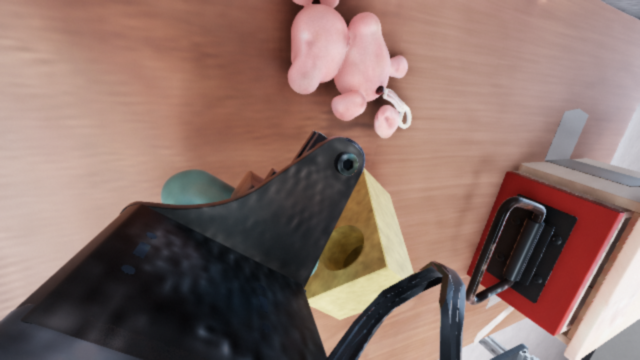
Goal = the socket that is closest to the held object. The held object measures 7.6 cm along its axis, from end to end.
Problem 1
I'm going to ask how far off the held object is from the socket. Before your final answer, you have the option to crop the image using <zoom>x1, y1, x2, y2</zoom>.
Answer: <zoom>130, 60, 430, 360</zoom>
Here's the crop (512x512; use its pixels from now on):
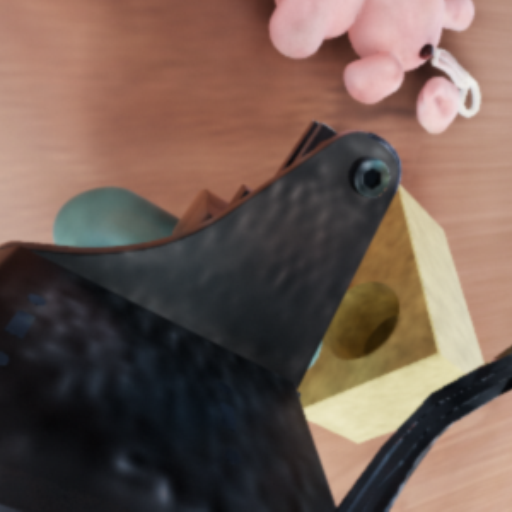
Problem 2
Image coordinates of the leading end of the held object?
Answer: (314, 356)
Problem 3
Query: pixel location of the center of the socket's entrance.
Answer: (358, 319)
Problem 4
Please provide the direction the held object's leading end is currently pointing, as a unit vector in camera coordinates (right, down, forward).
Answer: [0.79, 0.56, 0.26]
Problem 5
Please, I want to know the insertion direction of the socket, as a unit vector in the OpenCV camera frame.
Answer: [0.61, 0.54, 0.58]
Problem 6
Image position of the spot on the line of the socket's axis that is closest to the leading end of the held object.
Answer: (341, 307)
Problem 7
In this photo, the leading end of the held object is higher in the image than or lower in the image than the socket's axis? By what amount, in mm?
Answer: 15.7 mm lower
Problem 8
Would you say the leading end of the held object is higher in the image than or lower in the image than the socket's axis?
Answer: lower
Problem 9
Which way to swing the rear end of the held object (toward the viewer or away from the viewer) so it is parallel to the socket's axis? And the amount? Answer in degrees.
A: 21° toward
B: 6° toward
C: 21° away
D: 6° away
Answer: A
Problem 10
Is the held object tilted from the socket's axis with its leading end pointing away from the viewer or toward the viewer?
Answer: toward
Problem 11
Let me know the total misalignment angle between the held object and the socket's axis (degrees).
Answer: 21
